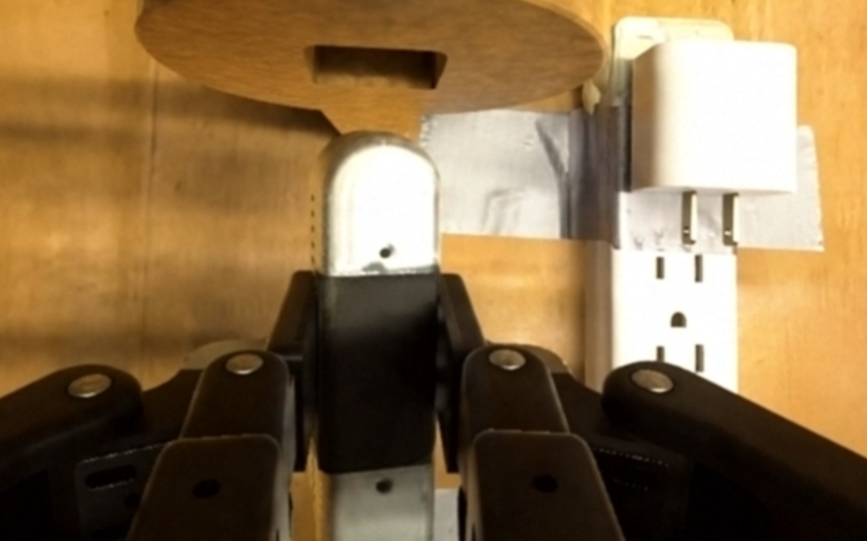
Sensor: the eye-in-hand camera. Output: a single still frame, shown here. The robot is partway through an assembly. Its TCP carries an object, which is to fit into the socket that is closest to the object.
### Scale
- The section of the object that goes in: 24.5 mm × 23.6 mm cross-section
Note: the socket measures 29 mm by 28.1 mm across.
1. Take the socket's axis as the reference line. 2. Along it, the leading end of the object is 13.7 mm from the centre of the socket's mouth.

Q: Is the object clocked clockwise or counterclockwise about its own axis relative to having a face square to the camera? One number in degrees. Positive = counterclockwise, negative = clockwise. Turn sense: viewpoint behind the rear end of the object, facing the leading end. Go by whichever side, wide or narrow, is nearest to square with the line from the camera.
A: -10
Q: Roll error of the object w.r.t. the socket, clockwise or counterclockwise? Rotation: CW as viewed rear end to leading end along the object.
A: Clockwise
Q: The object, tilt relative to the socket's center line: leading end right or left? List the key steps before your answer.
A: Leading end at (373, 130)
50 mm back along its center line: (371, 374)
If it were straight, that would be at (363, 389)
The difference has a component of 7.3 px right
At about 5.04 px/mm, that's 7.3 / 5.04 = 1.4 mm
Its rear end leans asin(1.4 / 50) = 2° that way, so its leading end points left
So: Left
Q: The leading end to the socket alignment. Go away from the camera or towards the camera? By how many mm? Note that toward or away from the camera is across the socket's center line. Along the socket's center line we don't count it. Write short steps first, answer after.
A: Leading end at (373, 130), socket at (375, 69)
Gap along the axis ≈ 13.7 mm
Pushed straight in, it lands at (376, 62)
Its miss has a component of 7.5 px towards the camera
Scale that way ≈ 1.4 px/mm
Offset = 7.5 / 1.4 = 5.4 mm
So: 5.4 mm away
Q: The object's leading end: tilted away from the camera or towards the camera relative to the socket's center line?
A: Towards
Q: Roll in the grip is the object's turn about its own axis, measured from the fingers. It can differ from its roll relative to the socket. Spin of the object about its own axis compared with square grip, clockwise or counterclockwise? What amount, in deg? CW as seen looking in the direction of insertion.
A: 10° clockwise
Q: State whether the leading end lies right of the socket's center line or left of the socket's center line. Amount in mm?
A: 0.1 mm right
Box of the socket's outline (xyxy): [299, 43, 452, 90]
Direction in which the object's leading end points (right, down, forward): [0.01, -0.99, -0.11]
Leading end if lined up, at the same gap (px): (372, 135)
